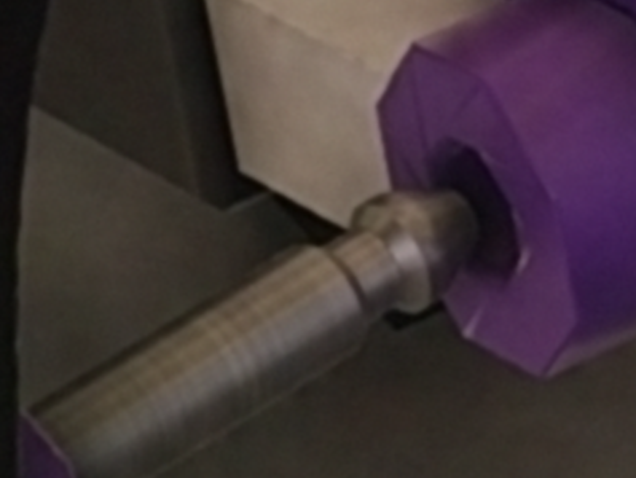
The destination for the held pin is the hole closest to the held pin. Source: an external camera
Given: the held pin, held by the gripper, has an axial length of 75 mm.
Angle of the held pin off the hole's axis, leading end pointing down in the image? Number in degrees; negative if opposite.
-5
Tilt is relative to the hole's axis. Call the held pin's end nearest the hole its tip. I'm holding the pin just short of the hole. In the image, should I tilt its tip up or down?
Down
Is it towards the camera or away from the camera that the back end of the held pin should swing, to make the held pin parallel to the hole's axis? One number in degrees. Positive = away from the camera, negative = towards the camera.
4
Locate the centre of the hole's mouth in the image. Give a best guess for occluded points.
(475, 210)
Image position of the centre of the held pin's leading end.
(460, 214)
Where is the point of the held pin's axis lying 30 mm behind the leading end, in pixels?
(109, 430)
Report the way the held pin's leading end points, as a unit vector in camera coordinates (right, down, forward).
[0.75, -0.42, 0.50]
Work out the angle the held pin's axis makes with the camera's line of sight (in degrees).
61°
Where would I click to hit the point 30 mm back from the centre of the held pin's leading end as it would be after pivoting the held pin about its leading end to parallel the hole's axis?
(80, 399)
